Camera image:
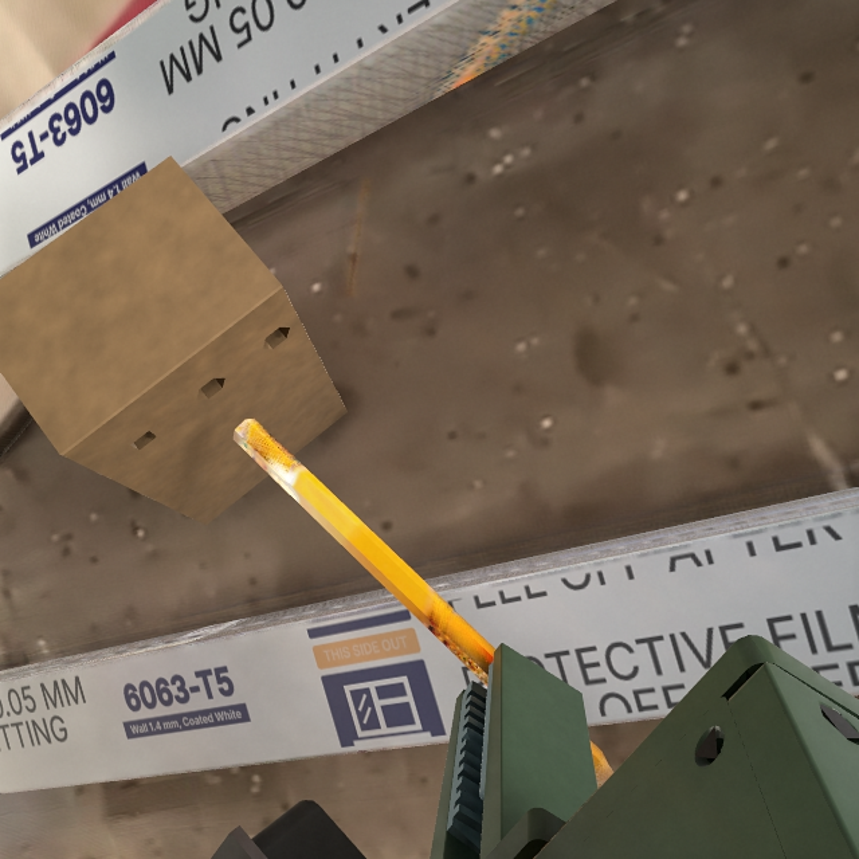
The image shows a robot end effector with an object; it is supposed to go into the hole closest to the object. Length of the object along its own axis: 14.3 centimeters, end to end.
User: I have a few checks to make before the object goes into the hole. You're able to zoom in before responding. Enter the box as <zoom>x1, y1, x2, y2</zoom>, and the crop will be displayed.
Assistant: <zoom>180, 360, 350, 530</zoom>
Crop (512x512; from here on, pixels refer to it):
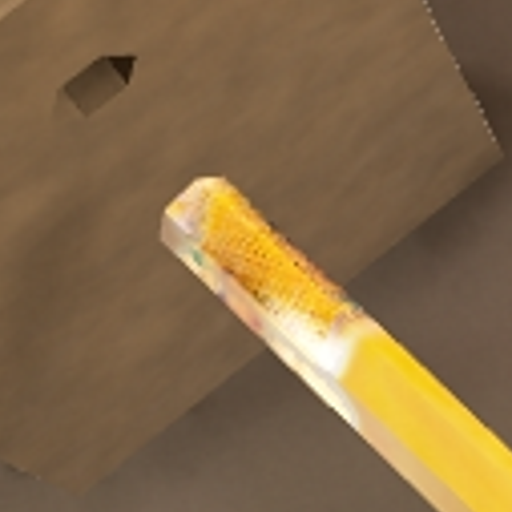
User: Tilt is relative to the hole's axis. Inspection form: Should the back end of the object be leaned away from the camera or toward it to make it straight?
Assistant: The back end should be leaned 3.3° away from the camera.
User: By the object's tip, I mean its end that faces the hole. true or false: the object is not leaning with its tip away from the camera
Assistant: false
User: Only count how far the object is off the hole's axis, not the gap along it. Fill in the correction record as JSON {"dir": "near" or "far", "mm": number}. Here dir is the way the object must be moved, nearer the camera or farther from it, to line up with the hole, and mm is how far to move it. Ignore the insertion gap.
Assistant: {"dir": "near", "mm": 2}
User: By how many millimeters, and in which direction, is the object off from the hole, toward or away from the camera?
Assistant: 2 mm away from the camera
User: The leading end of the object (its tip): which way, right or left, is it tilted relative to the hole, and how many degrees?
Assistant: Left, 6.7°
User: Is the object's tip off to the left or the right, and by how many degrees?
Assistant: The left, 6.7°
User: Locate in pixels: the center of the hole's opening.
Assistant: (93, 87)
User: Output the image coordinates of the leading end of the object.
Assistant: (191, 207)
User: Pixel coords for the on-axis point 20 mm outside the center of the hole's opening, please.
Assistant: (219, 244)
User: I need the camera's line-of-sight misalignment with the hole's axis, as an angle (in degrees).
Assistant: 65.2
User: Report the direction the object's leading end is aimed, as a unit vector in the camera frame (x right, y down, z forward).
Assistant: [-0.72, -0.64, 0.26]
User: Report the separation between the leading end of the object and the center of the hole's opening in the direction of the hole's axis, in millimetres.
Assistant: 15
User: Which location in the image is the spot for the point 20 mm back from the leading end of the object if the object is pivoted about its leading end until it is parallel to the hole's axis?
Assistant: (319, 368)
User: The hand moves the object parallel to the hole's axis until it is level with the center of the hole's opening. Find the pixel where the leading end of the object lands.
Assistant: (99, 92)
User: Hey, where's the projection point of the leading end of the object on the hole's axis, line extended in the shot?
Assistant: (185, 202)
